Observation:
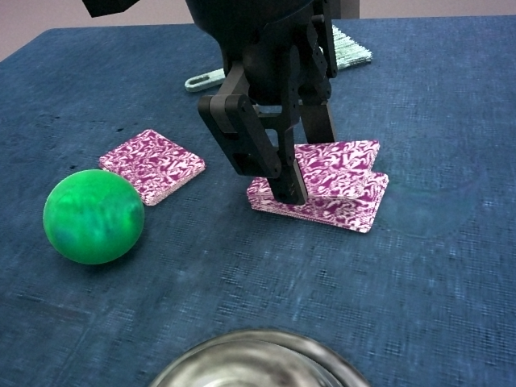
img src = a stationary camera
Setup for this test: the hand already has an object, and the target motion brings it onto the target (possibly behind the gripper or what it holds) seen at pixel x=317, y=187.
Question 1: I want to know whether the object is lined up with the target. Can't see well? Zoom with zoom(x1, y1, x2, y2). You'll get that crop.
zoom(160, 30, 410, 280)
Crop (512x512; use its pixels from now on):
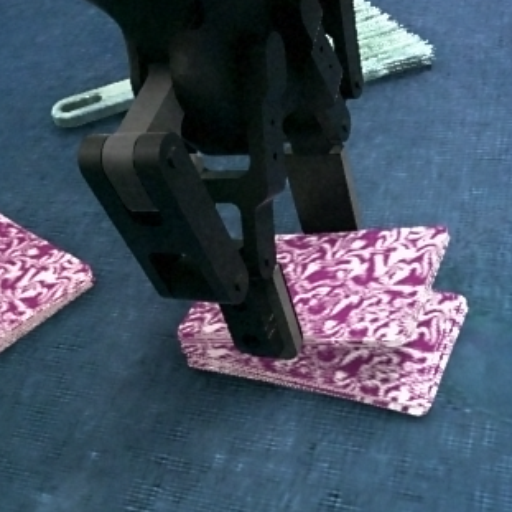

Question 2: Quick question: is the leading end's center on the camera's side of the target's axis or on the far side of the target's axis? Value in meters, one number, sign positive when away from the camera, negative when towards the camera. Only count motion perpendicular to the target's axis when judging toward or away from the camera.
0.005

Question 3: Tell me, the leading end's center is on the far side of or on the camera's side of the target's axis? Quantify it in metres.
Far side, 0.005 m

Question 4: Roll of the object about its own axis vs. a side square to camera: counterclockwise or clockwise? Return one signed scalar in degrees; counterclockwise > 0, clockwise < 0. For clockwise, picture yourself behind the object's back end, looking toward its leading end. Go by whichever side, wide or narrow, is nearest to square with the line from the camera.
-33.2

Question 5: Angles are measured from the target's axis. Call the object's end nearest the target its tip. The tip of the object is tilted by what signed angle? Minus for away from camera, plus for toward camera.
+5.3°

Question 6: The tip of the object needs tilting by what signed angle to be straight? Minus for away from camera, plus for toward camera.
-5.3°
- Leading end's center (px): (312, 291)
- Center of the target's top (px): (321, 323)
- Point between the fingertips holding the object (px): (303, 282)
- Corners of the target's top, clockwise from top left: (239, 255), (465, 294), (424, 408), (178, 352)
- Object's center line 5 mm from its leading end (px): (308, 280)
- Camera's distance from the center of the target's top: 31.5 cm
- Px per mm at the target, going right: 2.8
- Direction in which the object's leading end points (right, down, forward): [0.38, 0.73, 0.56]
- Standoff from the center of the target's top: 0.011 m
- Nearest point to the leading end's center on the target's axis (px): (319, 300)
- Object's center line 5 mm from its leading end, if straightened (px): (311, 280)
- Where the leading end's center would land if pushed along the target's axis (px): (314, 313)
